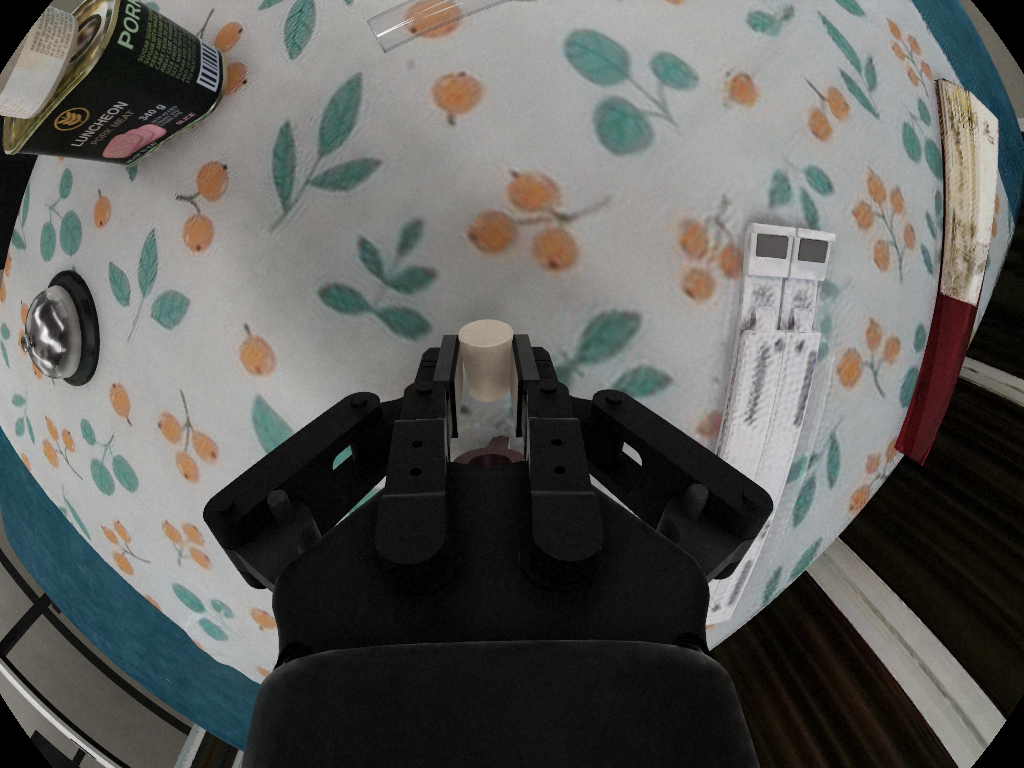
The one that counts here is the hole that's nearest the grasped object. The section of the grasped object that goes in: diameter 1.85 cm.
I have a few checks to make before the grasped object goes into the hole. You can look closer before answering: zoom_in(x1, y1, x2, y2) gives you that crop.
zoom_in(390, 300, 630, 540)
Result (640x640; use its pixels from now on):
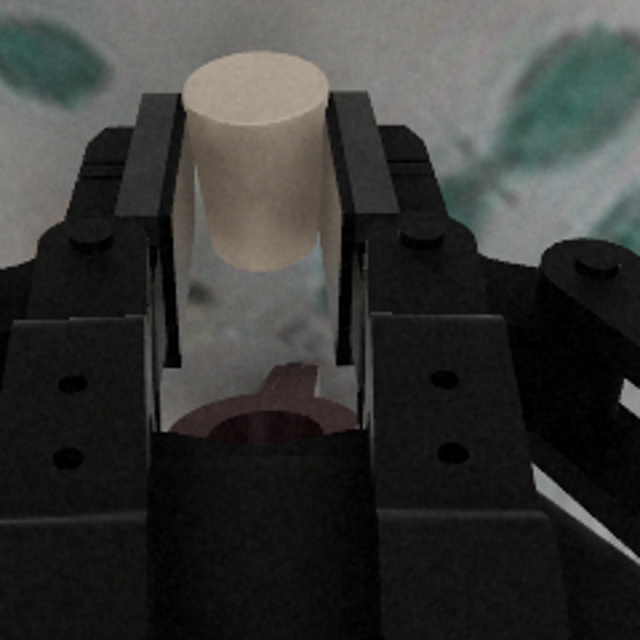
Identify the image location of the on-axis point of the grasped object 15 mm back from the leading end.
(259, 156)
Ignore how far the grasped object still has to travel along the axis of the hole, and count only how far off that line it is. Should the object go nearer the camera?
No
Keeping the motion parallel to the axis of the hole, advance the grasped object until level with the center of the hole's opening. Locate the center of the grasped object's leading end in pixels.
(277, 449)
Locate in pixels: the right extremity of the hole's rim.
(324, 433)
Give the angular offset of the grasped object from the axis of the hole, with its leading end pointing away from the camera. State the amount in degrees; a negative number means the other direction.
20
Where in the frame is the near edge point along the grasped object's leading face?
(266, 273)
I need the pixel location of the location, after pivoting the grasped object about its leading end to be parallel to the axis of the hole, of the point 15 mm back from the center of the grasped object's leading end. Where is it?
(258, 142)
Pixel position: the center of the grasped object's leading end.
(264, 239)
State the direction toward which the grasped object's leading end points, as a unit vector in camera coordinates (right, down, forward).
[0.02, 0.79, 0.61]
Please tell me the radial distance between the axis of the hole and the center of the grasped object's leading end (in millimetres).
4.9
